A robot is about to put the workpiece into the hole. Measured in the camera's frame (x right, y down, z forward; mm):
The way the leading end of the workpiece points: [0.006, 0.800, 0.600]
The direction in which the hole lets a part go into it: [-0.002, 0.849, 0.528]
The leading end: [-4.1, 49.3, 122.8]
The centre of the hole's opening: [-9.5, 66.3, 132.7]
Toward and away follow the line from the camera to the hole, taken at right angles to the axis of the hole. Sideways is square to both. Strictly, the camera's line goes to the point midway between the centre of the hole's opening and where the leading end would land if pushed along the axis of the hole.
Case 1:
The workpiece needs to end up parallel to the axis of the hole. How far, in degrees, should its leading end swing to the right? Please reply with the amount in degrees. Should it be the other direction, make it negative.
-1
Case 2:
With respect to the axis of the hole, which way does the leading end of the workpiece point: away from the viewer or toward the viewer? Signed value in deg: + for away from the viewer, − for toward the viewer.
+5
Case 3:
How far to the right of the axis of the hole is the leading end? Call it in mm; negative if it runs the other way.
+5
